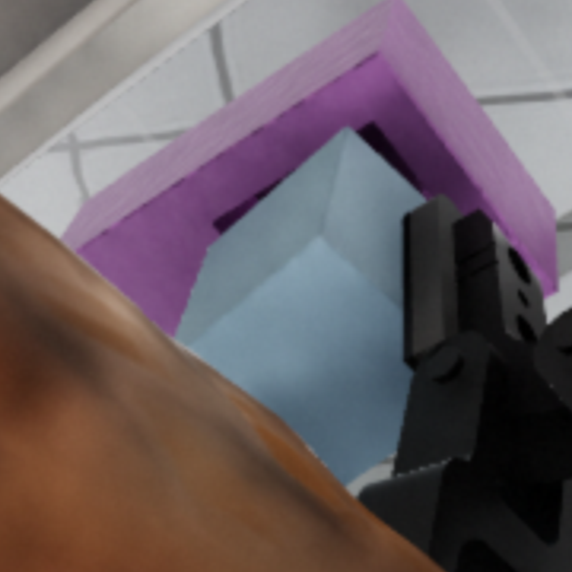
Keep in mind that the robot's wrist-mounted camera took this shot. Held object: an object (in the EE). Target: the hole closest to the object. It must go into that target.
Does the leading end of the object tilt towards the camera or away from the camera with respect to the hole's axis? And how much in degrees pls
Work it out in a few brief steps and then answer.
Leading end at (348, 253)
30 mm back along its center line: (327, 358)
If it were straight, that would be at (323, 353)
The difference has a component of 3.9 px away from the camera
At about 5.34 px/mm, that's 3.9 / 5.34 = 0.7 mm
Its tail end leans asin(0.7 / 30) = 1° that way, so its leading end points towards the camera
So: Towards, 1°
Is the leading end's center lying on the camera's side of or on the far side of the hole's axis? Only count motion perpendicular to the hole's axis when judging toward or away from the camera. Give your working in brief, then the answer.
Leading end at (348, 253), hole at (351, 249)
Gap along the axis ≈ 8.3 mm
Pushed straight in, it lands at (354, 230)
Its miss has a component of 19.7 px towards the camera
Scale that way ≈ 4.83 px/mm
Offset = 19.7 / 4.83 = 4.1 mm
So: Camera's side
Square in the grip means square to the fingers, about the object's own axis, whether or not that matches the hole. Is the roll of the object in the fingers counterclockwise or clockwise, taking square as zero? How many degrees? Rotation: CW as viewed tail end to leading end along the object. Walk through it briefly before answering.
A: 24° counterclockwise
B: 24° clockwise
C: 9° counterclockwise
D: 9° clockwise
Across its leading end, its midline runs from (274, 187) to (419, 316)
Square in the fingers, that would run from (287, 178) to (406, 324)
So it's rolled about 9° counterclockwise
So: C
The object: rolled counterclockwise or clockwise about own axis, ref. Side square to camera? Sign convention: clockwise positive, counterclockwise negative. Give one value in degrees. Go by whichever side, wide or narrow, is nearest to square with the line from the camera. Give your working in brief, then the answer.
Across its leading end, its midline runs from (274, 187) to (419, 316)
Square to the camera, that would run from (249, 233) to (448, 273)
So it's rolled about 35° clockwise
So: 35
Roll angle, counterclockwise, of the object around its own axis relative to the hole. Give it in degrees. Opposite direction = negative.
9
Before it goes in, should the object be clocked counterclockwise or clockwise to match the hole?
clockwise
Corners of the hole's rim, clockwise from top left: (210, 222), (373, 120), (492, 276), (331, 364)
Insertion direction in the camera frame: [0.07, -0.47, 0.88]
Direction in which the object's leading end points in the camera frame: [0.05, -0.50, 0.87]
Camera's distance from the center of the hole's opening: 21.8 cm
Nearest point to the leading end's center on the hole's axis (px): (345, 273)
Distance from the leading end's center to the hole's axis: 4.1 mm
